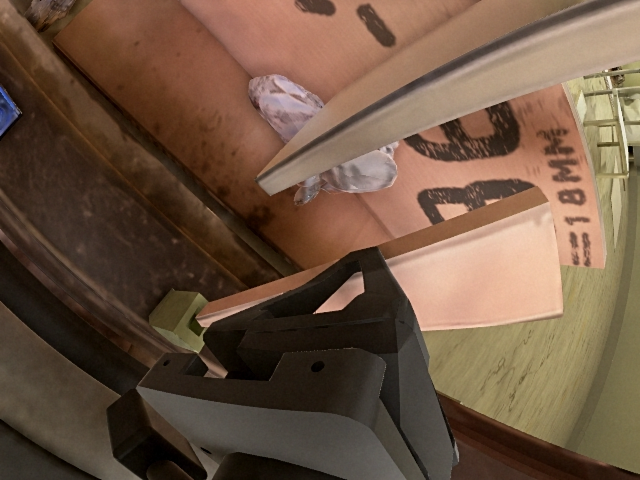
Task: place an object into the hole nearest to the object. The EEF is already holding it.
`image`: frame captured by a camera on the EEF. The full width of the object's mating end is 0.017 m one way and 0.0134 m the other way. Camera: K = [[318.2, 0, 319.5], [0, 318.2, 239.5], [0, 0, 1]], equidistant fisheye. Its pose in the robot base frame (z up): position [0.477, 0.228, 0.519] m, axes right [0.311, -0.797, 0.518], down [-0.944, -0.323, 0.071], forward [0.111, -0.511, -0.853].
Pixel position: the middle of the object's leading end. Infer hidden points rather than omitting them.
(204, 314)
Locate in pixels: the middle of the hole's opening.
(198, 321)
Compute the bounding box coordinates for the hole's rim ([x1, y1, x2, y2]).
[185, 306, 211, 337]
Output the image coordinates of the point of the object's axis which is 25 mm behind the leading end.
(227, 312)
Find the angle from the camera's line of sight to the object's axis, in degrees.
38
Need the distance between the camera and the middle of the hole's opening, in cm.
24.0 cm
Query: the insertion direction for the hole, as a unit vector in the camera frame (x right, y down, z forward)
[-0.80, 0.09, 0.59]
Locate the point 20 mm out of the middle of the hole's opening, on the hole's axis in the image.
(213, 324)
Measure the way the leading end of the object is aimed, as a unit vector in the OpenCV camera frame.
[-0.85, 0.22, 0.48]
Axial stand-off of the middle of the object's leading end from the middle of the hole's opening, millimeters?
5.5 mm
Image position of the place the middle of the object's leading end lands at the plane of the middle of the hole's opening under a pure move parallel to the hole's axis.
(200, 313)
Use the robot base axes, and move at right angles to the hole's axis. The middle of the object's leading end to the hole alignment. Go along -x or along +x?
-x
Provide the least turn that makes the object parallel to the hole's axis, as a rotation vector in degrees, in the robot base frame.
[-4, -9, -2]
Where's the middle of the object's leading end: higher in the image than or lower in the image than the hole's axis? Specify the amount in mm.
5.9 mm higher
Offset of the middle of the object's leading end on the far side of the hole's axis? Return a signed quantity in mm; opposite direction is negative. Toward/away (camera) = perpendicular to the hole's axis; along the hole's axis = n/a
1.0
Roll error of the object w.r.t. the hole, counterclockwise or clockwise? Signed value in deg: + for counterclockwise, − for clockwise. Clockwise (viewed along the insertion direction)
-14
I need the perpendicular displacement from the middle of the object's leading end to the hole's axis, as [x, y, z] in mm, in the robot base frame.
[-5.7, 0.5, 1.9]
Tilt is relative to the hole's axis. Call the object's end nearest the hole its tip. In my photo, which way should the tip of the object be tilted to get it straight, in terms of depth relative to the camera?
Away from the camera
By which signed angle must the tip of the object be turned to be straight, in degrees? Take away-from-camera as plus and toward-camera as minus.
+4°
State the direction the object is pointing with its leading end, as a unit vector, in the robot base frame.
[-0.42, 0.36, -0.83]
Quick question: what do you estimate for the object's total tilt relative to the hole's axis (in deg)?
10
